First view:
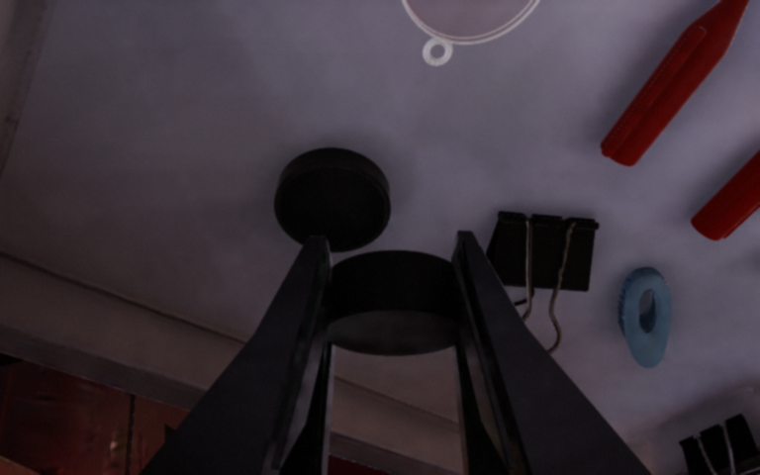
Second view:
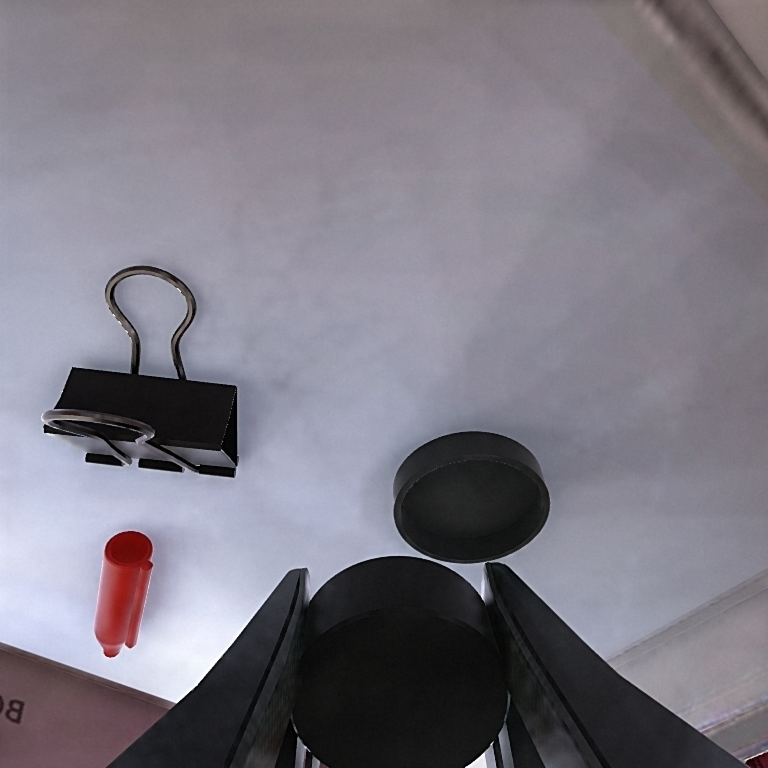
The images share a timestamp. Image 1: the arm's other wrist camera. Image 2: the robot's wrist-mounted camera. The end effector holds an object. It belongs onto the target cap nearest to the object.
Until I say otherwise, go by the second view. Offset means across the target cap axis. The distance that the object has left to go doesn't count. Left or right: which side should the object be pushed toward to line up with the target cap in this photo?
right

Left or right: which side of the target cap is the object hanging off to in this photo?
left

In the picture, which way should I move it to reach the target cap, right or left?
right

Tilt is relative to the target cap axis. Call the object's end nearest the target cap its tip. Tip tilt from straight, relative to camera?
18° away from the camera.

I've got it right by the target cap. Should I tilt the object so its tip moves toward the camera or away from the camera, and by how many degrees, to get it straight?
Tip toward the camera, 18°

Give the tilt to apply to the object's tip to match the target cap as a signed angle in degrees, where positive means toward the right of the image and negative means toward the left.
+3°

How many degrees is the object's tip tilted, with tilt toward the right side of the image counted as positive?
-3°
